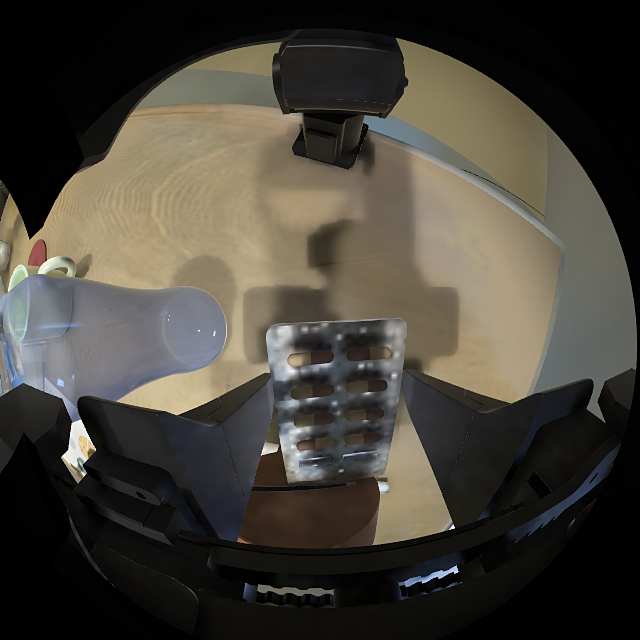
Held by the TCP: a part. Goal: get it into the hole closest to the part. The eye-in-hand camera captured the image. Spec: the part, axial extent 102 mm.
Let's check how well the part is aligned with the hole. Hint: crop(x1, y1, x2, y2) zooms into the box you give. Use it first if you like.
crop(90, 250, 410, 570)
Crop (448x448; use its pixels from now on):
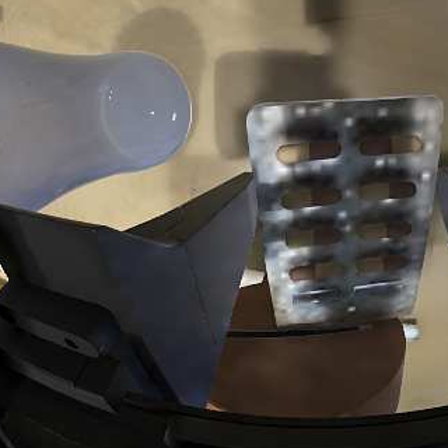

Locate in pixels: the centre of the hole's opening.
(289, 334)

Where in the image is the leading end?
(346, 324)

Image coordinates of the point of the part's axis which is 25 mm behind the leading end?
(347, 288)

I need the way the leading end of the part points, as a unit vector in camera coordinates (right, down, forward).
[0.03, 0.95, 0.30]

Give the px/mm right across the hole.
2.3

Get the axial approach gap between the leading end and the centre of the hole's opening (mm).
2.1

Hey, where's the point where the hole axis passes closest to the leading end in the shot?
(289, 331)

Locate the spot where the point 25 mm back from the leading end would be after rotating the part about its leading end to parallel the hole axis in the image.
(346, 278)

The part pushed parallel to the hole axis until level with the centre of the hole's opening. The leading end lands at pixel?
(346, 327)

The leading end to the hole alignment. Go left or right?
left

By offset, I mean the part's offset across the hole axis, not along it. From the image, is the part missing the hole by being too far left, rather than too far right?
No

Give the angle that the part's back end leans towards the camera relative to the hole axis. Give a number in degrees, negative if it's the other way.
15

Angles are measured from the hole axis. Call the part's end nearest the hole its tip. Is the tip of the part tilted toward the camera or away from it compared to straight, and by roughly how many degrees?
Away from the camera, 15°

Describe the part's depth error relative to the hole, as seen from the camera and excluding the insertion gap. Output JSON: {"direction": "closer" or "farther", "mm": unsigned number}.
{"direction": "farther", "mm": 3.1}

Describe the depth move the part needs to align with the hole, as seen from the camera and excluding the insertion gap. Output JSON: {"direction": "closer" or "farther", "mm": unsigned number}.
{"direction": "closer", "mm": 3.1}
